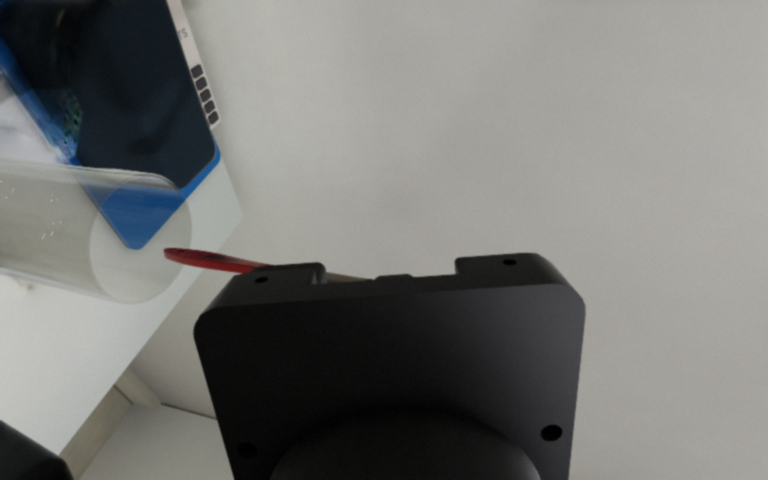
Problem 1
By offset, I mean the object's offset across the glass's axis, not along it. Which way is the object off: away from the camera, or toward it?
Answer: toward
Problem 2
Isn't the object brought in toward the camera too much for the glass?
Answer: Yes
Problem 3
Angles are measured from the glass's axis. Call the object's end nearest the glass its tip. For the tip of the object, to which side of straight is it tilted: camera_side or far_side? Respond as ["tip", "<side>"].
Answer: ["tip", "far_side"]
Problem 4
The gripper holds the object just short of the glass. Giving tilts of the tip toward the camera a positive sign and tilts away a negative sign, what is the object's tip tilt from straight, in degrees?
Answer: -14.4°
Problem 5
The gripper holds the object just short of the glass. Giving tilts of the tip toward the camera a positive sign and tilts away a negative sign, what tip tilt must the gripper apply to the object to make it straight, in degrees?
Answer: +14.4°
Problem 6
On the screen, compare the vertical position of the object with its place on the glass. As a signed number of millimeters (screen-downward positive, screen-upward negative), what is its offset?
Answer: +5.7 mm
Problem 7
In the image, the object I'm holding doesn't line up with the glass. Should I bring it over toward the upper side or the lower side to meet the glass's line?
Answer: upper
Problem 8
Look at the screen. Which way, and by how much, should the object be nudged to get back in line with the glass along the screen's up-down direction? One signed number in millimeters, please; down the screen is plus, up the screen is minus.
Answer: -5.7 mm
